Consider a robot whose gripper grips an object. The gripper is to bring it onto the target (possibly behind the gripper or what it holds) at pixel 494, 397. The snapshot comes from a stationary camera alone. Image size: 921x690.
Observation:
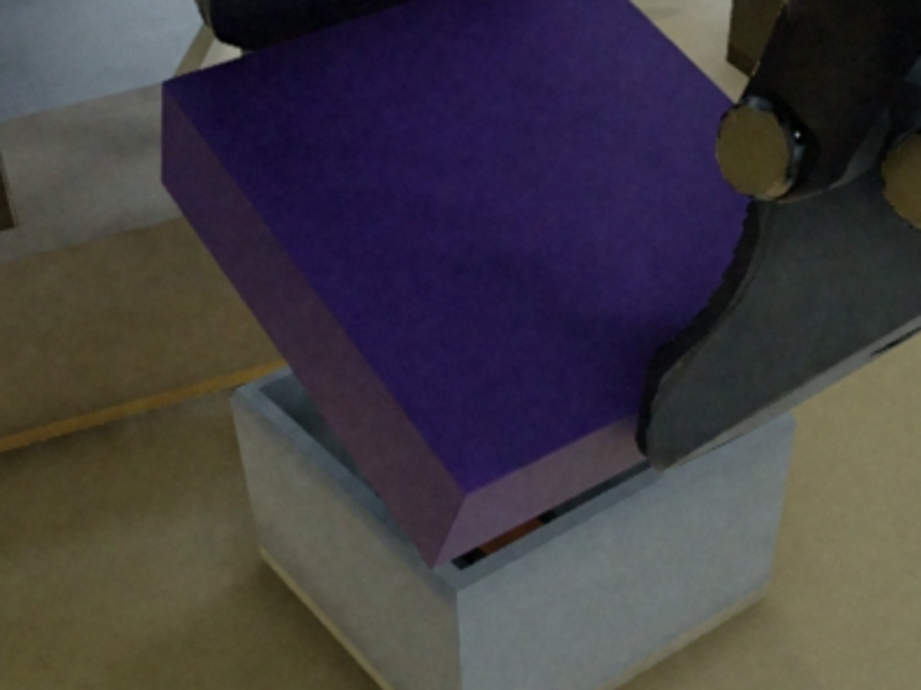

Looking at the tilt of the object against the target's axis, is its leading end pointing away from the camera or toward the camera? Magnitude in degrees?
Away, 19 deg
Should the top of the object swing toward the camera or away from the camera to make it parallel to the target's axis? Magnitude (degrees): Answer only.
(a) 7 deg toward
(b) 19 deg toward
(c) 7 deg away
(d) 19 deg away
d
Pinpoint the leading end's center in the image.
[494, 270]
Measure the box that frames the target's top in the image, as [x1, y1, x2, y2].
[228, 255, 797, 598]
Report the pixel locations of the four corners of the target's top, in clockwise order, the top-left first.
[228, 387], [522, 255], [797, 408], [455, 598]
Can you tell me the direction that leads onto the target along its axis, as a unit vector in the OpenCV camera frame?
[0.13, 0.76, 0.63]
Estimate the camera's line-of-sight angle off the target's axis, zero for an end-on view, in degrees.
54 deg
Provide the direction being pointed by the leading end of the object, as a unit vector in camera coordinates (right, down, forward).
[-0.10, 0.50, 0.86]
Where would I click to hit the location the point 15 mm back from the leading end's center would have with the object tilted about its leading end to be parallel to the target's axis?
[492, 165]
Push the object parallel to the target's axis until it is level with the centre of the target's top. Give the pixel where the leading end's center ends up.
[498, 398]
